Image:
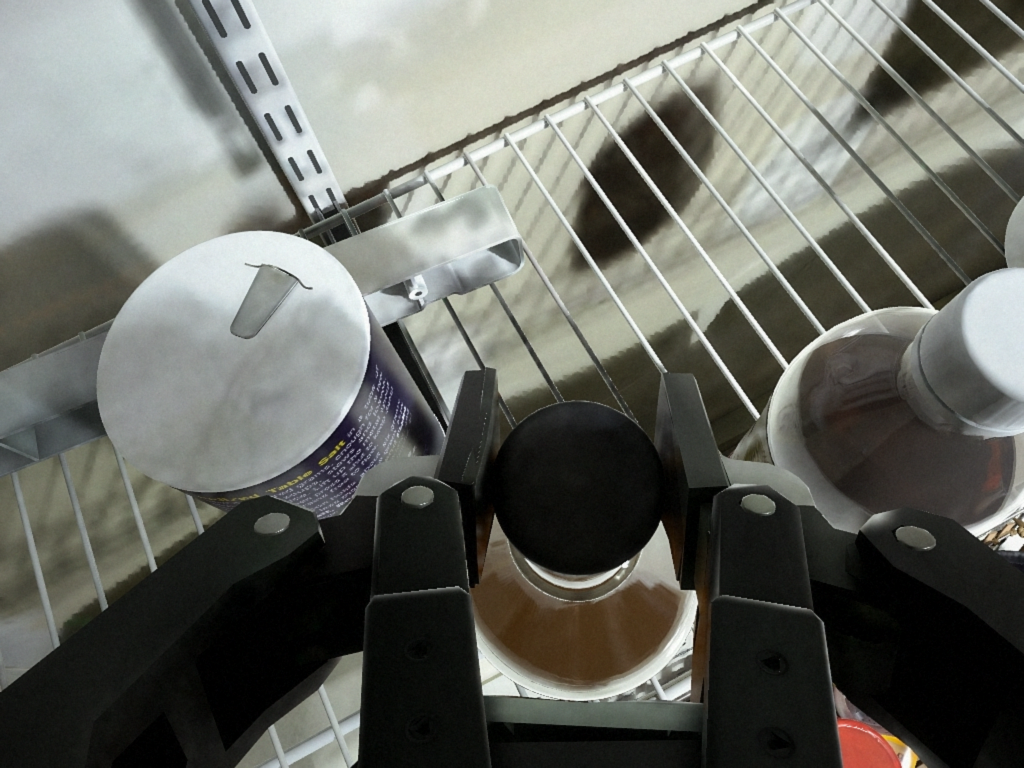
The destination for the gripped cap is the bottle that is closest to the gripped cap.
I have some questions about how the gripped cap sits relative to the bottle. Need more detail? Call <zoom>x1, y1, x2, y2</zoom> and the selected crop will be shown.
<zoom>460, 320, 770, 630</zoom>
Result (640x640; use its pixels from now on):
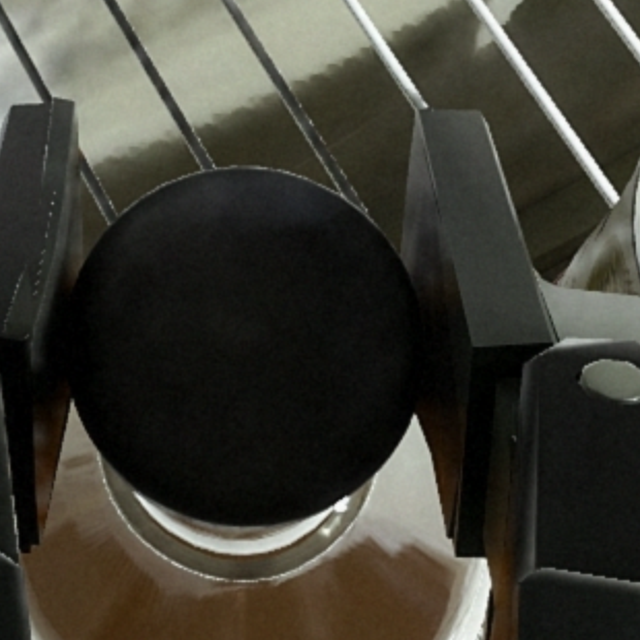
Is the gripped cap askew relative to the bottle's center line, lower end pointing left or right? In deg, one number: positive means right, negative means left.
-1.3
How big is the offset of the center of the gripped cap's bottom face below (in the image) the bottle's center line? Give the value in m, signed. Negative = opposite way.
-0.0021
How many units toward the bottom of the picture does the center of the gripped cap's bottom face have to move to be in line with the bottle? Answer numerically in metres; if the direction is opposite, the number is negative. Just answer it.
+0.0021
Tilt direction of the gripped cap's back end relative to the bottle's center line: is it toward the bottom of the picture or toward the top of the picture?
down
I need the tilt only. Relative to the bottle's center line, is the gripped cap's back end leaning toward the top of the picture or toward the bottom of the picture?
down
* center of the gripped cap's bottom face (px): [240, 356]
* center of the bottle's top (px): [238, 411]
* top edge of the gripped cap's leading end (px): [235, 190]
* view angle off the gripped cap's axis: 6.9°
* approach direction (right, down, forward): [0.08, 0.37, 0.93]
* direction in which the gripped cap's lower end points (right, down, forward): [0.06, 0.26, 0.96]
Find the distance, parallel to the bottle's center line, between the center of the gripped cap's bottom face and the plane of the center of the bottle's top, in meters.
Unclear from nearly end-on: probably 0.0110 to 0.0270 m. A look from the side would help.
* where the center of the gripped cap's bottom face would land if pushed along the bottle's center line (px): [240, 389]
